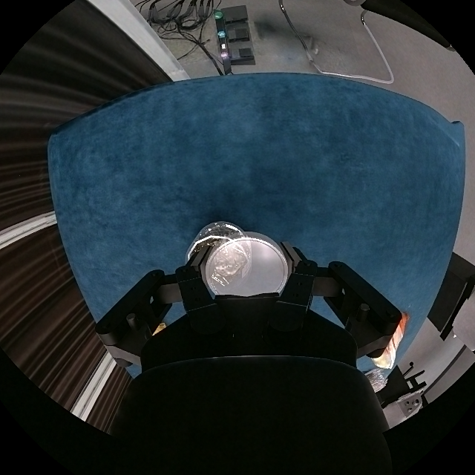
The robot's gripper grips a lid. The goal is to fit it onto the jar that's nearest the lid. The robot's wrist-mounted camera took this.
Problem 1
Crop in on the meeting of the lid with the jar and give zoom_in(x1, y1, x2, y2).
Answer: zoom_in(160, 150, 380, 370)
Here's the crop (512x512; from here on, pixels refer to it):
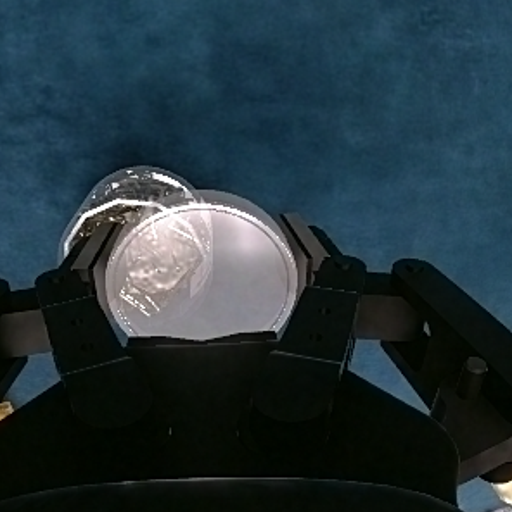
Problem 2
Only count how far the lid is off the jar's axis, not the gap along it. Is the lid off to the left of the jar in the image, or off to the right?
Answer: It's off to the right.
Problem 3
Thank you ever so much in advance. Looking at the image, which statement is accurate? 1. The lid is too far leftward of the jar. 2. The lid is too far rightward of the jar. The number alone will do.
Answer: 2
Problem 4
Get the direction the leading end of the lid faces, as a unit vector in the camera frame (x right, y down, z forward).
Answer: [0.03, -0.35, 0.94]
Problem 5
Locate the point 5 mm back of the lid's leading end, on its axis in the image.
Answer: (201, 284)
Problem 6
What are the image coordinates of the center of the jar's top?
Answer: (134, 267)
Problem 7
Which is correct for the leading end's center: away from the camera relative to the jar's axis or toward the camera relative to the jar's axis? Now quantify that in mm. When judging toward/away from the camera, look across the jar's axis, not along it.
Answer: Toward, 8 mm
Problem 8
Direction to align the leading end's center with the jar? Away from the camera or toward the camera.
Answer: Away
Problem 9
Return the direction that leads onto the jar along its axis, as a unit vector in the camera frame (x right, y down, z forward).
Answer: [0.04, -0.35, 0.94]
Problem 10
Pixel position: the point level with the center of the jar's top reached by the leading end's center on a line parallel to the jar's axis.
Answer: (201, 257)
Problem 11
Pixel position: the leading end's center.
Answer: (201, 276)
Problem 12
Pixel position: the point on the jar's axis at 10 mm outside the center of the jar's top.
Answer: (130, 282)
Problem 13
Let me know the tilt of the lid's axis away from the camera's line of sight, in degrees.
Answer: 29°
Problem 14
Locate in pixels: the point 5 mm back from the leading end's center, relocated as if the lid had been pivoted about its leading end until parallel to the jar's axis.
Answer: (201, 284)
